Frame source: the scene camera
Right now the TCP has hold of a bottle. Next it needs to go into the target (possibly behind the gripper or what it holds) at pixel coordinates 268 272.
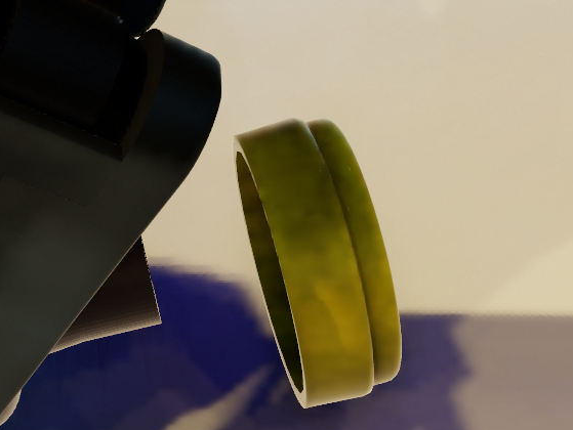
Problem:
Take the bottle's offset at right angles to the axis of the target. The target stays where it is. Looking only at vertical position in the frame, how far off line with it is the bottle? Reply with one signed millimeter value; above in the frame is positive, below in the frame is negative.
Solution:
+12 mm
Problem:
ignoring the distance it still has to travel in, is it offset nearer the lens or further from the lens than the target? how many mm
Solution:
further from the lens, 9 mm
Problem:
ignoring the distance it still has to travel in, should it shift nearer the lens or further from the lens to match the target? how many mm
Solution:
nearer the lens, 9 mm
